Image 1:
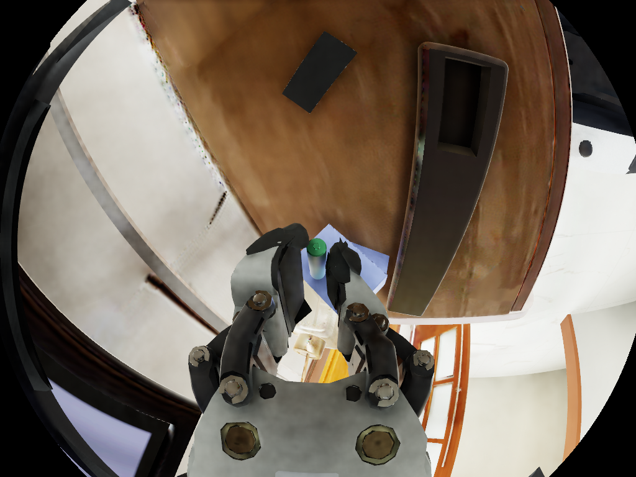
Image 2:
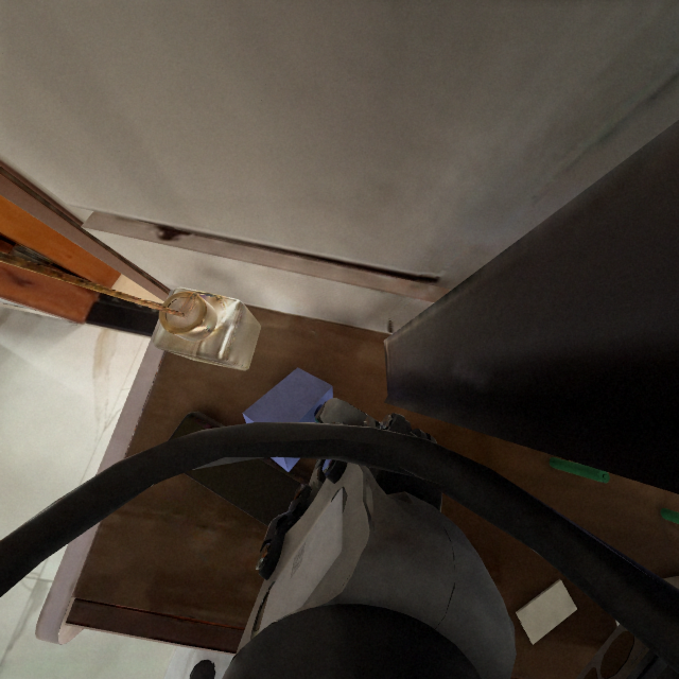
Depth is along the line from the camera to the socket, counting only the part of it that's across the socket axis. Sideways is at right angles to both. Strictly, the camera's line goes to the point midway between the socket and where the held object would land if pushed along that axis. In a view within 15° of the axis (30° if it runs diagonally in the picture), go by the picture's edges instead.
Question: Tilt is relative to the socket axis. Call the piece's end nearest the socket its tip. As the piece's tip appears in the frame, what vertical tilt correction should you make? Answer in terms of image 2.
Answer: Tip tilted down

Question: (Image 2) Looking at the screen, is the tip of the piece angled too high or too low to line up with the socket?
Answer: Too high

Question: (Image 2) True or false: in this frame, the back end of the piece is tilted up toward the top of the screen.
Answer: False

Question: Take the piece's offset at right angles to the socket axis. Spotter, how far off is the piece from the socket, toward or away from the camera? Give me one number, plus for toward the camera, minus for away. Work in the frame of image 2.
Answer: +2.1 mm

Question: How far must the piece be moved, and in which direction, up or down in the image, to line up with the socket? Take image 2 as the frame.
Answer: 2.5 mm up
